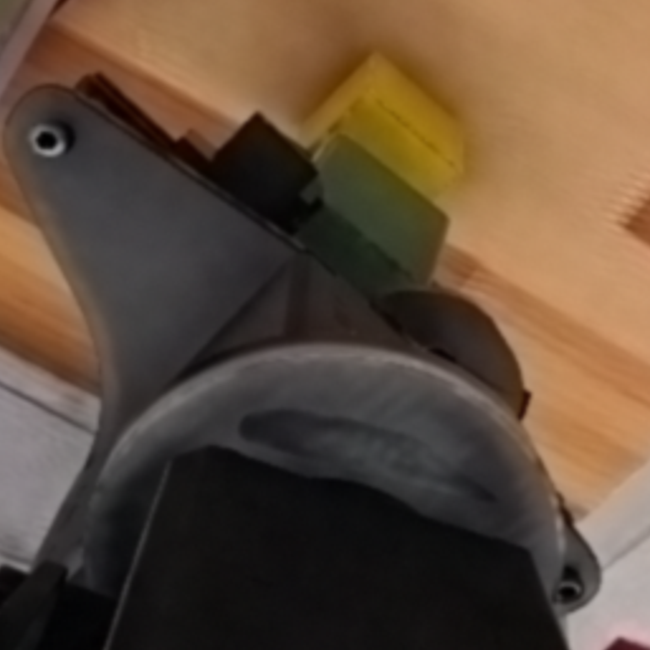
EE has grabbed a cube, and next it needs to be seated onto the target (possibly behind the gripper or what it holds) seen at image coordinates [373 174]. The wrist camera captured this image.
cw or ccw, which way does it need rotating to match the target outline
cw
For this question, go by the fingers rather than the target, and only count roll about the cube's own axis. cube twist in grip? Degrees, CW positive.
-5°
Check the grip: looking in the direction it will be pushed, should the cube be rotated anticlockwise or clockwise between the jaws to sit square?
It should be rotated clockwise between the jaws.
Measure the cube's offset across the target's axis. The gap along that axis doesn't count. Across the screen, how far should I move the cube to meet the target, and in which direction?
2.8 mm to the right
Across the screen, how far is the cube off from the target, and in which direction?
2.8 mm to the left
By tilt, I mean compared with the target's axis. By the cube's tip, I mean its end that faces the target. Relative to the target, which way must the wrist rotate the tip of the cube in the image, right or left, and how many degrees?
Left, 9 degrees
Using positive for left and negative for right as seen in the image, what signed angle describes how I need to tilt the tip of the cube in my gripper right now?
9°
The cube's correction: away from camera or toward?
Away from the camera.
